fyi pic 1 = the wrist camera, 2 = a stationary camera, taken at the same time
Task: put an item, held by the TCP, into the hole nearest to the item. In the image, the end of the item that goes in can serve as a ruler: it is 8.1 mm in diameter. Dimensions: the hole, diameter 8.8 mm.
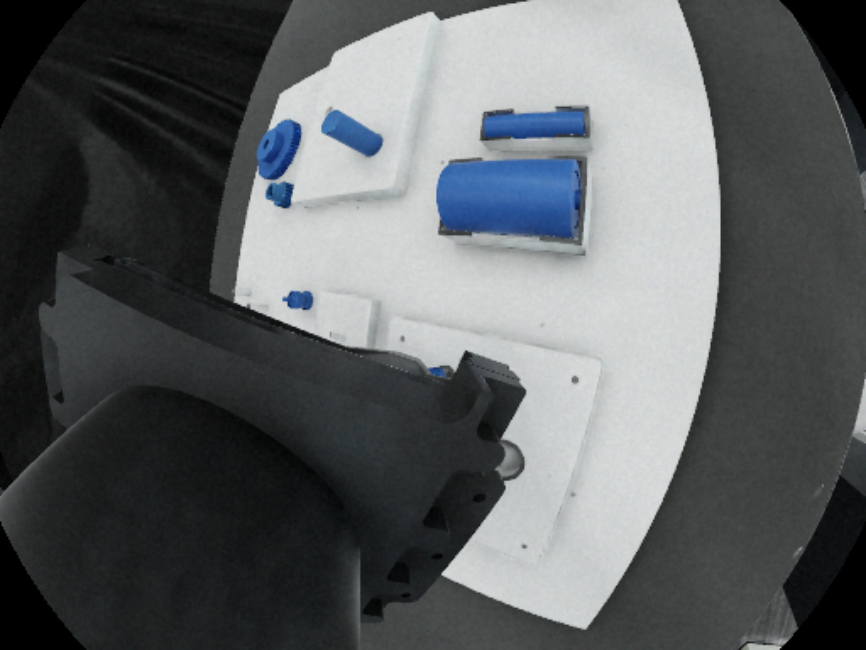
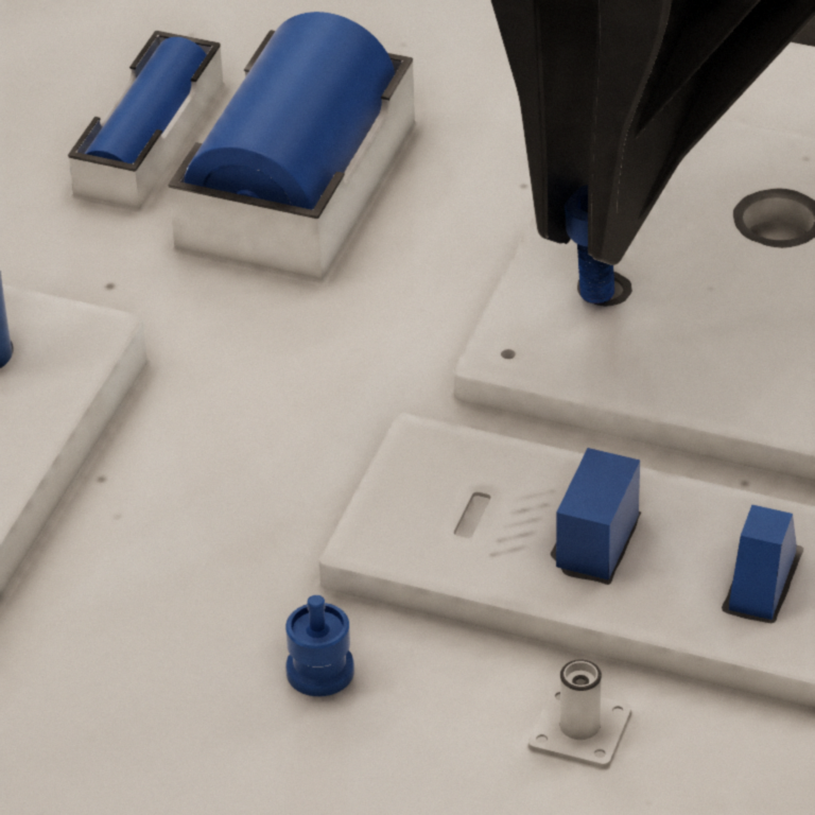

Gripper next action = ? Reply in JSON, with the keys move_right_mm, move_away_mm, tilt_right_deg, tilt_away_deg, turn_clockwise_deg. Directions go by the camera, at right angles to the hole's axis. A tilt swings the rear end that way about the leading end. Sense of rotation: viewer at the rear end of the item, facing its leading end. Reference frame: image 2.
{"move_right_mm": 1.6, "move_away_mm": 3.3, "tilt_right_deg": 3, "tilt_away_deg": 4, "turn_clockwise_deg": 0}
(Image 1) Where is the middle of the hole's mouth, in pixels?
(444, 378)
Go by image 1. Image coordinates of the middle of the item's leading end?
(437, 375)
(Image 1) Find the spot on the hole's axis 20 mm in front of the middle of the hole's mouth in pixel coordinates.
(422, 384)
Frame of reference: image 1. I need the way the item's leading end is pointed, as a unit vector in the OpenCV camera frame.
[0.59, 0.05, 0.81]
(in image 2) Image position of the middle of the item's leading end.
(597, 293)
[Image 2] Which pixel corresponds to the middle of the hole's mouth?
(604, 287)
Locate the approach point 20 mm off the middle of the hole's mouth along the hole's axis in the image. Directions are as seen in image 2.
(605, 221)
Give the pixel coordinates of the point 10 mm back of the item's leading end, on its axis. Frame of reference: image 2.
(595, 262)
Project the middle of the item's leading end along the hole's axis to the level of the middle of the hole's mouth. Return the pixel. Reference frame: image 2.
(597, 296)
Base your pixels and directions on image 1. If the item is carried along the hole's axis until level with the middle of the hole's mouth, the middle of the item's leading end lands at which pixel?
(438, 375)
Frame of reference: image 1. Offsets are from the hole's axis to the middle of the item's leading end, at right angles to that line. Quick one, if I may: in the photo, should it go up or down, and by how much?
Down, 2.2 mm
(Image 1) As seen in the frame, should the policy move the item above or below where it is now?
Below
